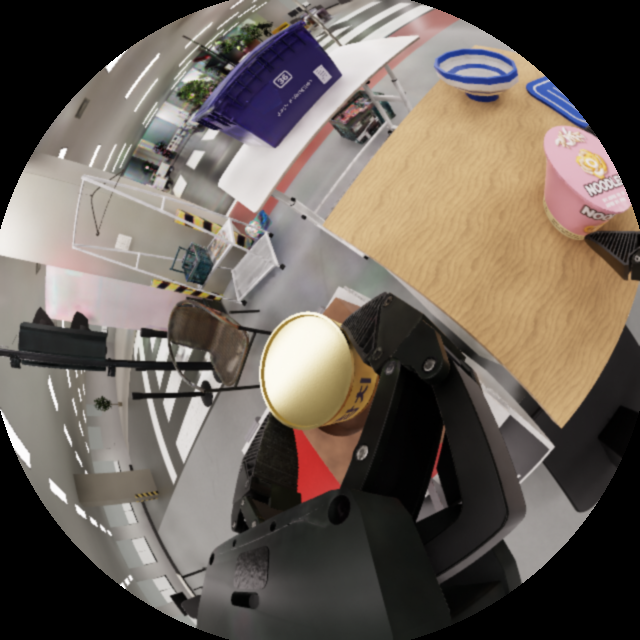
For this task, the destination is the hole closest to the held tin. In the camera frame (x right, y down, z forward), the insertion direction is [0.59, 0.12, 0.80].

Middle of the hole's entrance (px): (334, 392)
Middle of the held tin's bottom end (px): (332, 373)
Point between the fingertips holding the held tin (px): (314, 361)
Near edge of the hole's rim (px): (376, 384)
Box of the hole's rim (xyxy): [299, 346, 377, 436]
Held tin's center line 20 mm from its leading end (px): (317, 372)
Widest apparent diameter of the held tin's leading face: 97 px
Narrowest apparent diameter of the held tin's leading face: 83 px
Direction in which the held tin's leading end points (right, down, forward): [0.58, 0.24, 0.78]
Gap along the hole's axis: 12 mm
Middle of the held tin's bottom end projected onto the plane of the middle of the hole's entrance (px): (340, 372)
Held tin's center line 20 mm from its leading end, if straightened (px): (316, 375)

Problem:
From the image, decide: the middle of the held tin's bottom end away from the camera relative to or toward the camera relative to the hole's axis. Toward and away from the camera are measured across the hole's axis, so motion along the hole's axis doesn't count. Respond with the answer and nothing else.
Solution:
Toward

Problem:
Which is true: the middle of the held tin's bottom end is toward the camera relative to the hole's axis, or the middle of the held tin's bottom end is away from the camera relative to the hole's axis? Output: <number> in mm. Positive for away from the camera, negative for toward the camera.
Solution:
-10

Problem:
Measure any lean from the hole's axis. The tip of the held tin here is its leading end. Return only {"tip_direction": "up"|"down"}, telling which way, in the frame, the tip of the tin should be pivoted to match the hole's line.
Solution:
{"tip_direction": "up"}

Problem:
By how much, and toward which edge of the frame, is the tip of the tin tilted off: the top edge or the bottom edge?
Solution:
6.6° toward the bottom edge
